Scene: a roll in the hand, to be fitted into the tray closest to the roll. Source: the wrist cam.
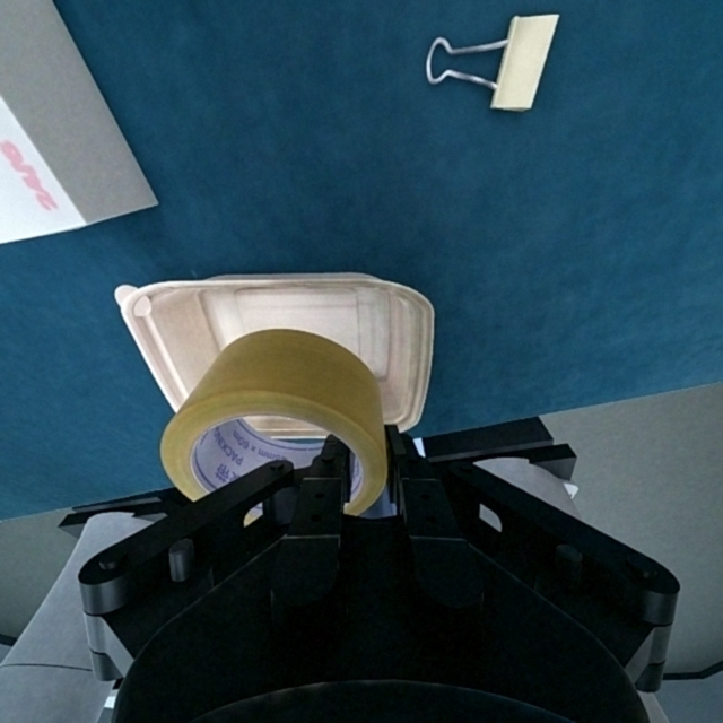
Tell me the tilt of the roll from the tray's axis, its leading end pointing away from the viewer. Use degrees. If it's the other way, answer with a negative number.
1
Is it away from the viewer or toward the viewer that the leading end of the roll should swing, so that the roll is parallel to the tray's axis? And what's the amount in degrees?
toward, 1 deg
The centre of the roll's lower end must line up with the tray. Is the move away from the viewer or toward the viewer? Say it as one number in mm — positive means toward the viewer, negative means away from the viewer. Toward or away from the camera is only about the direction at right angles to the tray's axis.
-4
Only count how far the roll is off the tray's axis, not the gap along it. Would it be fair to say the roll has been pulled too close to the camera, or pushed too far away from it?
pulled
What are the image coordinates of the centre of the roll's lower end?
(297, 401)
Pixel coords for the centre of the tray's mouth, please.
(291, 374)
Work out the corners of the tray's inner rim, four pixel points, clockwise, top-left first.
(113, 286), (434, 281), (413, 435), (194, 437)
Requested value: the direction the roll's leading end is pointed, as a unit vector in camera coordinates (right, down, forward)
[0.00, -0.56, 0.83]
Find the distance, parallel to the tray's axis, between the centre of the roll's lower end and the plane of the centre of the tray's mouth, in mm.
27 mm
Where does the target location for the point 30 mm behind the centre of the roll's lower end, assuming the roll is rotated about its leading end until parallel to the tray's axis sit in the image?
(286, 442)
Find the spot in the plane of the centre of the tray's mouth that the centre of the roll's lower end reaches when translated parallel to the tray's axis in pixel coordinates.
(304, 374)
